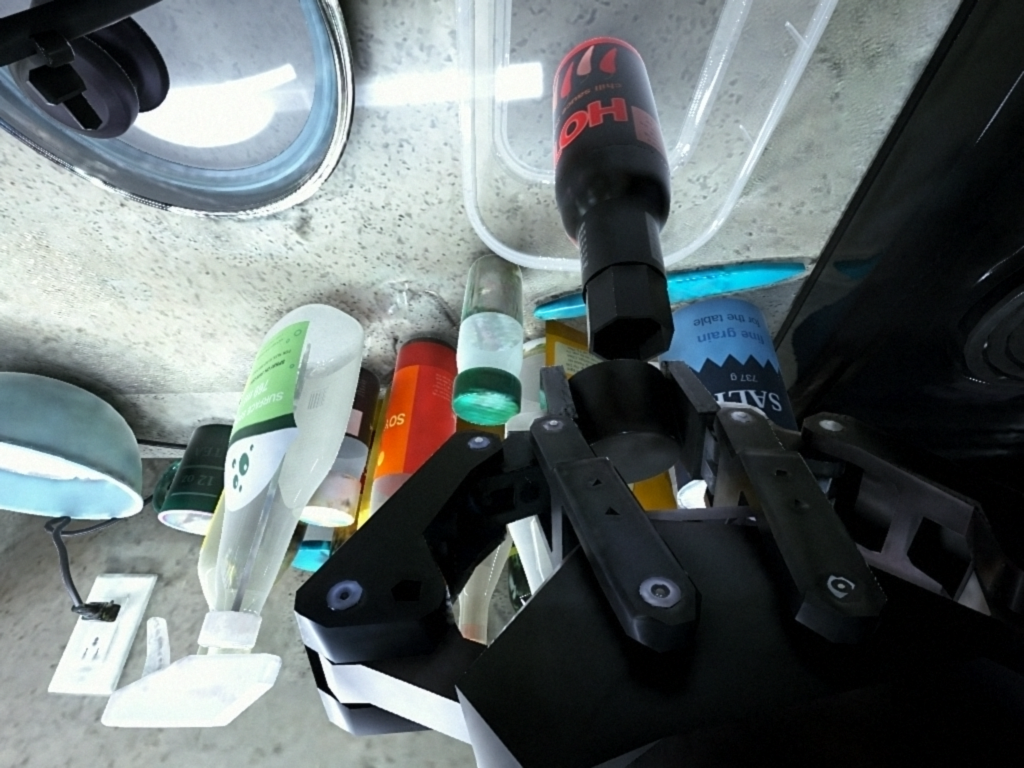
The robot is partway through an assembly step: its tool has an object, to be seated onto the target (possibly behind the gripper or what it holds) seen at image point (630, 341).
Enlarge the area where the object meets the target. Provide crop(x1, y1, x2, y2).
crop(500, 290, 770, 560)
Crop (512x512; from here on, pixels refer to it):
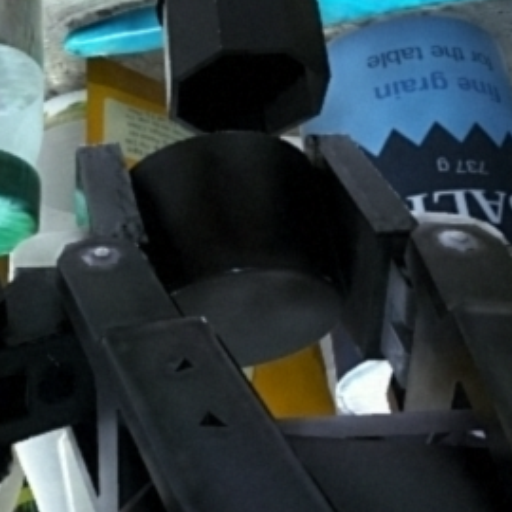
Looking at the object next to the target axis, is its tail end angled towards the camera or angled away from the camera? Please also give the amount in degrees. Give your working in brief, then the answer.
If it were straight, the object would be seen about 59° from end-on
It's seen about 55° from end-on
Its tail end leans 59 - 55 = 4° towards the camera, so its leading end points away from the camera
Final answer: towards, 4 deg
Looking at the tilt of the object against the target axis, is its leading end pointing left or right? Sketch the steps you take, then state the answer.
Leading end at (211, 193)
20 mm back along its center line: (231, 295)
If it were straight, that would be at (220, 300)
The difference has a component of 11.7 px right
At about 6.4 px/mm, that's 11.7 / 6.4 = 1.8 mm
Its tail end leans asin(1.8 / 20) = 5° that way, so its leading end points left
Final answer: left
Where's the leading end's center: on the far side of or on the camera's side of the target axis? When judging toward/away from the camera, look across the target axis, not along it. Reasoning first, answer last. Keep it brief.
Leading end at (211, 193), target at (247, 98)
Gap along the axis ≈ 17.4 mm
Pushed straight on, it lands at (204, 111)
Its miss has a component of 8.5 px away from the camera
Scale that way ≈ 3.31 px/mm
Offset = 8.5 / 3.31 = 2.6 mm
Final answer: far side
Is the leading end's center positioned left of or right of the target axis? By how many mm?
left, 7.7 mm
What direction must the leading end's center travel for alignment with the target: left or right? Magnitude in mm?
right, 7.7 mm
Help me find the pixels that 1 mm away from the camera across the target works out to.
3.4
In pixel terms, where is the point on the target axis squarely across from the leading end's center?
(257, 181)
